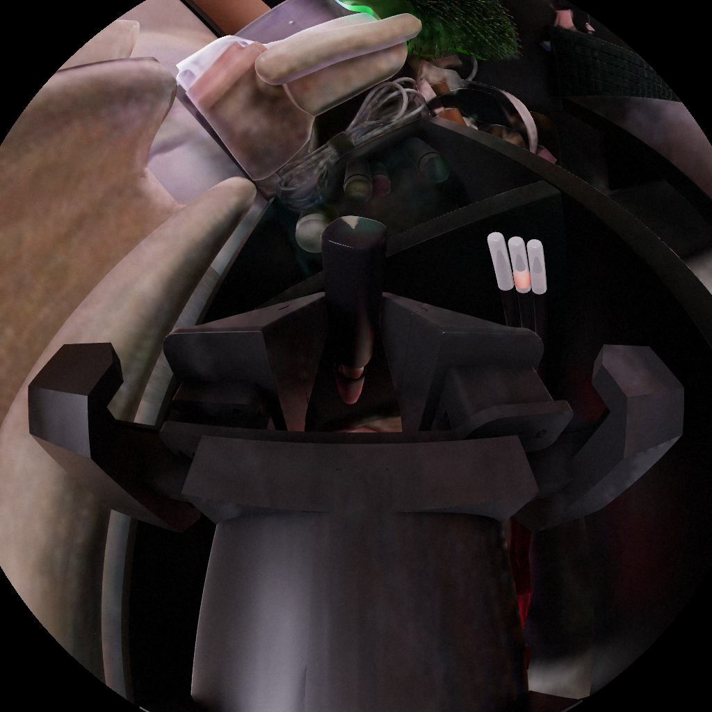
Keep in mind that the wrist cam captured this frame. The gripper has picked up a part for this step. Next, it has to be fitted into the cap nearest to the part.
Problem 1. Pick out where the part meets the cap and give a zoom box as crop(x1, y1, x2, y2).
crop(300, 300, 400, 400)
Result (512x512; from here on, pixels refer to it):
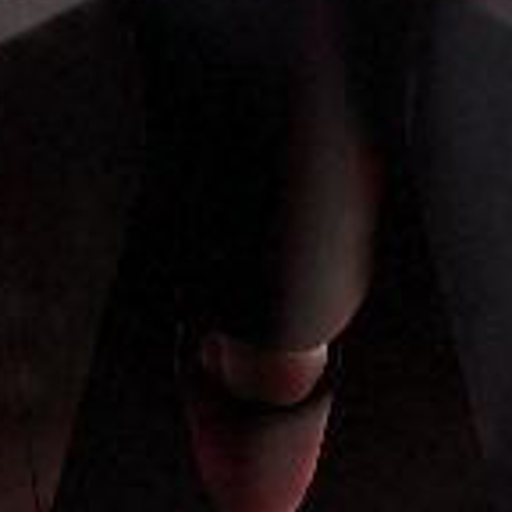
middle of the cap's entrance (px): (257, 349)
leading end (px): (275, 364)
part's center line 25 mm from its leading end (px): (274, 238)
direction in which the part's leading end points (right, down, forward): [-0.01, 0.55, 0.84]
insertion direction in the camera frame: [-0.02, 0.62, 0.78]
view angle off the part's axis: 30°
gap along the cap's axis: 0.0013 m
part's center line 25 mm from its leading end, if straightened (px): (279, 219)
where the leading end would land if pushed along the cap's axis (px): (274, 371)
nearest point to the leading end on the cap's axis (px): (257, 342)
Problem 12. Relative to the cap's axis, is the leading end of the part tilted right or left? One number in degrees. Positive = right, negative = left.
1
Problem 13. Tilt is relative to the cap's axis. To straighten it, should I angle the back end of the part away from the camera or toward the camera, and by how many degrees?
Away from the camera, 6 degrees
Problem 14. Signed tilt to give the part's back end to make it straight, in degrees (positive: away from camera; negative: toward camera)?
+6°
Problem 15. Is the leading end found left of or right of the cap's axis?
right
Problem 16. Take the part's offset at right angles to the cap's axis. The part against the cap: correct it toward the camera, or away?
away
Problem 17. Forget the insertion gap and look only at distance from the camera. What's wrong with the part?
Too close to the camera.
